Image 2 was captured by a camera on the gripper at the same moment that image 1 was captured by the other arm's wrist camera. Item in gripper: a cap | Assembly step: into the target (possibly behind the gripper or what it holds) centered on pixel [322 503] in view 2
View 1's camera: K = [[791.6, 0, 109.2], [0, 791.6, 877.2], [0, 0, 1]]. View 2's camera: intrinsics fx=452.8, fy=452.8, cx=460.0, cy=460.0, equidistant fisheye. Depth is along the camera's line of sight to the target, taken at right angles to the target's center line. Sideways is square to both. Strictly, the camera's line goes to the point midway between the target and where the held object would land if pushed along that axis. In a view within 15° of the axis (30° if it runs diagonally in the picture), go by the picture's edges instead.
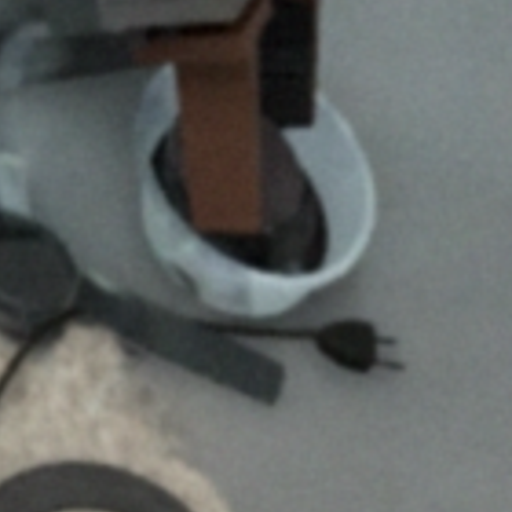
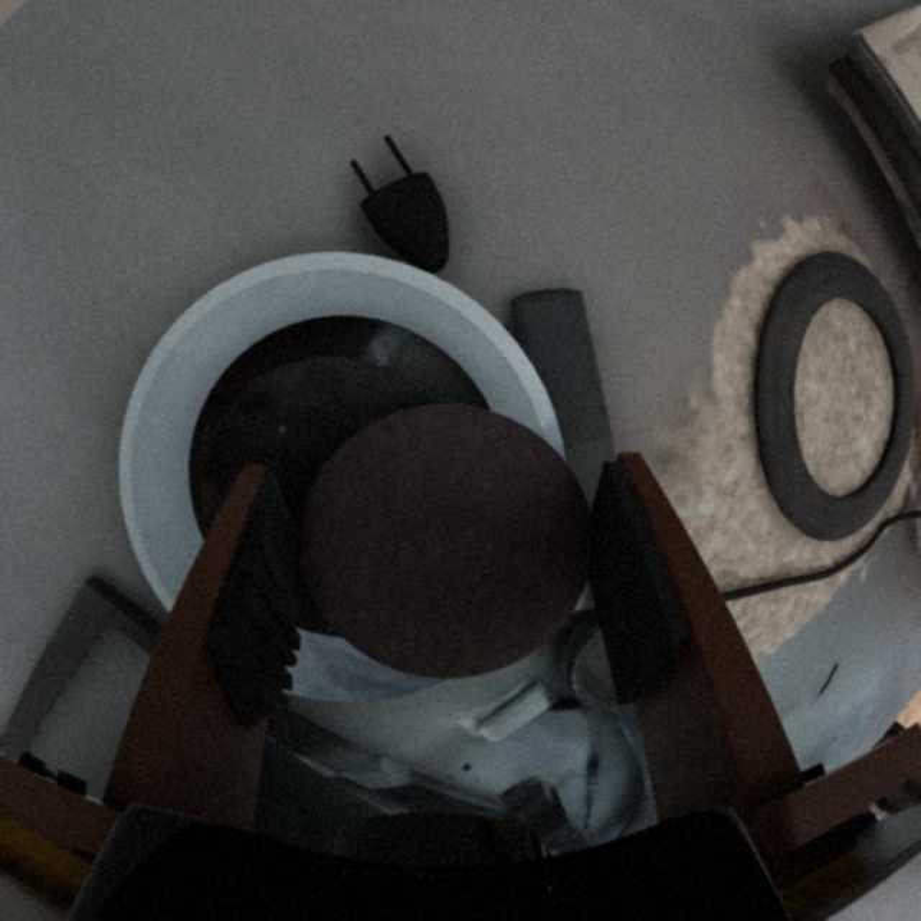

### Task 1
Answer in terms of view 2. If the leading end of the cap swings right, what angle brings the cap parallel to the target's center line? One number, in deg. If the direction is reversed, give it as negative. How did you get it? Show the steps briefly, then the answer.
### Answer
Leading end at [446, 550]
10 mm back along its center line: [446, 570]
If it were straight, that would be at [450, 569]
The difference has a component of 3.4 px left
At about 5.51 px/mm, that's 3.4 / 5.51 = 0.6 mm
Its back end leans asin(0.6 / 10) = 3° that way, so its leading end points right
So: -3

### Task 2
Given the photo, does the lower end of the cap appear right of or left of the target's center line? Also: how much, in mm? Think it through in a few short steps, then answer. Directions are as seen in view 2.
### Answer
Leading end at [446, 550], target at [322, 503]
Gap along the axis ≈ 12.7 mm
Pushed straight in, it lands at [443, 530]
Its miss has a component of 125.0 px right
Scale that way ≈ 4.45 px/mm
Offset = 125.0 / 4.45 = 28.1 mm
So: right, 28.1 mm

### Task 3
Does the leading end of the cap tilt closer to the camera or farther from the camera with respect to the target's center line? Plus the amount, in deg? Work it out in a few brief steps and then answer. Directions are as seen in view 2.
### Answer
Leading end at [446, 550]
10 mm back along its center line: [446, 570]
If it were straight, that would be at [450, 569]
The difference has a component of 1.3 px farther from the camera
At about 5.17 px/mm, that's 1.3 / 5.17 = 0.3 mm
Its back end leans asin(0.3 / 10) = 2° that way, so its leading end points closer to the camera
So: closer, 2 degrees
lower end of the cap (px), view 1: [234, 169]
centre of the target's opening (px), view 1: [260, 166]
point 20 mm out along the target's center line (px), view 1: [282, 117]
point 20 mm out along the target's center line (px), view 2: [300, 530]
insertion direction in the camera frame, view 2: [-0.09, -0.16, 0.98]
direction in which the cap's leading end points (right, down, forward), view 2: [-0.03, -0.17, 0.99]
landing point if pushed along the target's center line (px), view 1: [222, 198]

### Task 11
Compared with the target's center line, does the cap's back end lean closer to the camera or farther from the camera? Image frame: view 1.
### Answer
farther

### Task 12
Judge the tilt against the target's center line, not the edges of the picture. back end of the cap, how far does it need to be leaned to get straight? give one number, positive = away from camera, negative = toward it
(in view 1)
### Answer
-4°
